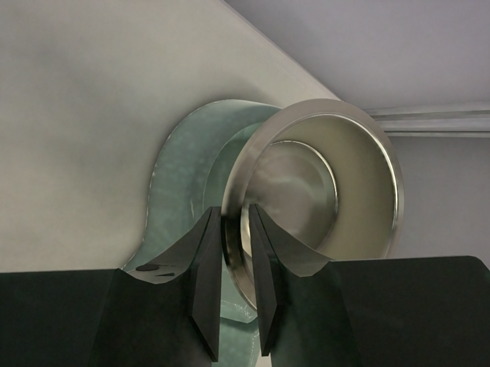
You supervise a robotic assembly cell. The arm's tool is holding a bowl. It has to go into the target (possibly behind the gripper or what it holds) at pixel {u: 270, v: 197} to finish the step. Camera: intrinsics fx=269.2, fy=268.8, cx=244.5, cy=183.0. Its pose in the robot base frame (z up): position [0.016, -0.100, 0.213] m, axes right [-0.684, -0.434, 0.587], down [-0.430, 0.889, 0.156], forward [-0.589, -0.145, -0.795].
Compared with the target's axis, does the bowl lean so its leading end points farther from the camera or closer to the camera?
Farther
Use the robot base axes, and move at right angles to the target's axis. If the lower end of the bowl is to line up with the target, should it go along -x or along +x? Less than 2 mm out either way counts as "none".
-x
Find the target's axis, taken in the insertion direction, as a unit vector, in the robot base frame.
[0.00, 0.00, -1.00]
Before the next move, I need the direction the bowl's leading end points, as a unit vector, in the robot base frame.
[-0.21, -0.01, -0.98]
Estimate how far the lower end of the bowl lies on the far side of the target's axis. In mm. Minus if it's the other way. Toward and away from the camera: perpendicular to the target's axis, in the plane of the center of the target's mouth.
-9
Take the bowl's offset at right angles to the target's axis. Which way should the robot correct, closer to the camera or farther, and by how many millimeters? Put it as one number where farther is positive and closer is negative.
+9 mm
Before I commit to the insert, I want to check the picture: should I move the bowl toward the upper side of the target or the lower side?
Move it toward the upper side in the picture.
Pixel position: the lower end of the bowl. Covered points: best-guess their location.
(287, 205)
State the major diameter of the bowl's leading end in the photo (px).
132 px
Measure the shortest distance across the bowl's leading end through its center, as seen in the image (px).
108 px
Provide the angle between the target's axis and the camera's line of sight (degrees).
43 degrees
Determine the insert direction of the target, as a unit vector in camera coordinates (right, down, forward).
[-0.59, -0.16, 0.79]
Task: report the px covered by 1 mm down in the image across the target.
1.2
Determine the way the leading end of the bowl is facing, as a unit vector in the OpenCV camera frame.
[-0.43, -0.07, 0.90]
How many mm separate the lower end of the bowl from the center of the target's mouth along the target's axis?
30 mm
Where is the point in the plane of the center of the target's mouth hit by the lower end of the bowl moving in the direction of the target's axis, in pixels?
(261, 197)
